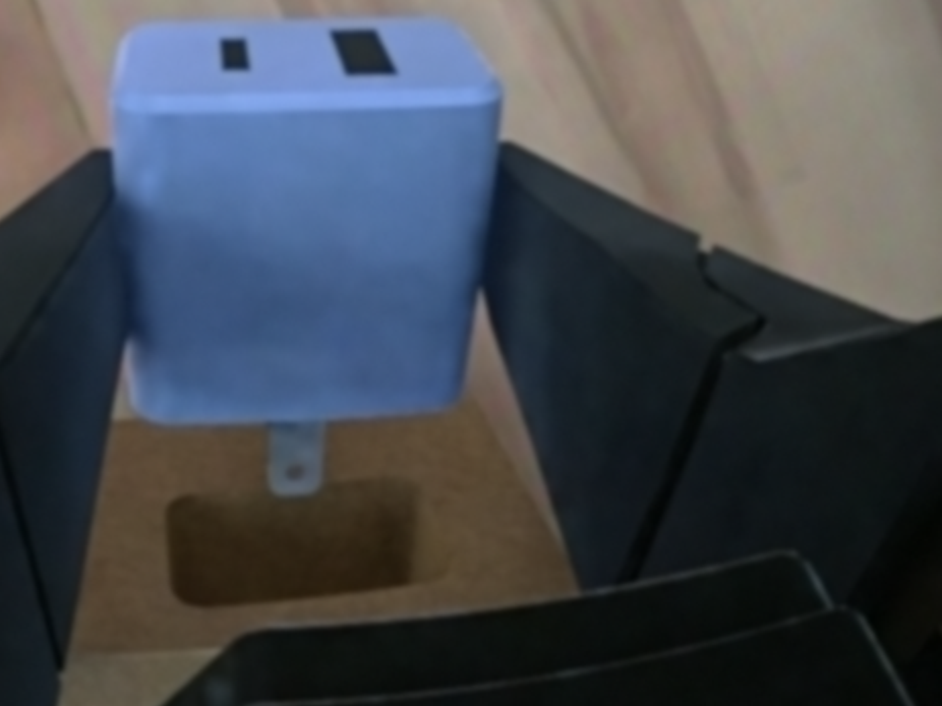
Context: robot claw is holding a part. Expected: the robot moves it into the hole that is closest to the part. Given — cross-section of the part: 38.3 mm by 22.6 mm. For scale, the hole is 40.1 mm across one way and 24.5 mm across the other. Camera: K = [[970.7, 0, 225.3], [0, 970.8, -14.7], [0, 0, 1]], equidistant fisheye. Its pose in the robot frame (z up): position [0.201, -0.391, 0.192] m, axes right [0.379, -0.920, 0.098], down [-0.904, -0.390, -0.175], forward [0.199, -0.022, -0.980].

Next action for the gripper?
Swing the part's tail end 6° farther from the camera, pivoting on its leading end. Twist it 4° counterclockwise, as seen from its tail end. Move the part 2.7 mm right and 5.7 mm farther from the camera. Then guide it straight in.
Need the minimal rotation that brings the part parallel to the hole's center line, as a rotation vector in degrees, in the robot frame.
[-2, 5, -1]
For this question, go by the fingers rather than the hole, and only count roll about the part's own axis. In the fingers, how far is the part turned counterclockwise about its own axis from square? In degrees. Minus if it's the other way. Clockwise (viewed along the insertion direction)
1
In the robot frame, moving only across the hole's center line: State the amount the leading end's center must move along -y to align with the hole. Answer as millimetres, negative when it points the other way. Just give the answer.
2.6
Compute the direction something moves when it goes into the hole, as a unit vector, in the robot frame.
[-0.84, -0.39, -0.37]
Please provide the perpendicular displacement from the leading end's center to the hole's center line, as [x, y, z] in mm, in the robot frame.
[3.3, -2.6, -4.7]
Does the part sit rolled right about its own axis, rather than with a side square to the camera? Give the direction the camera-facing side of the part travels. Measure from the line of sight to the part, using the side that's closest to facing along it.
yes
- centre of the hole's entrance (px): (305, 538)
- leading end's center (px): (290, 456)
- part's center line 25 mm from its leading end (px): (296, 304)
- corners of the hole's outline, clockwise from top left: (161, 495), (416, 472), (461, 577), (171, 610)
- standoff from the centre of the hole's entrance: 20.9 mm
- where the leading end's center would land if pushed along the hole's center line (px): (285, 564)
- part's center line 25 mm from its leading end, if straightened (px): (296, 293)
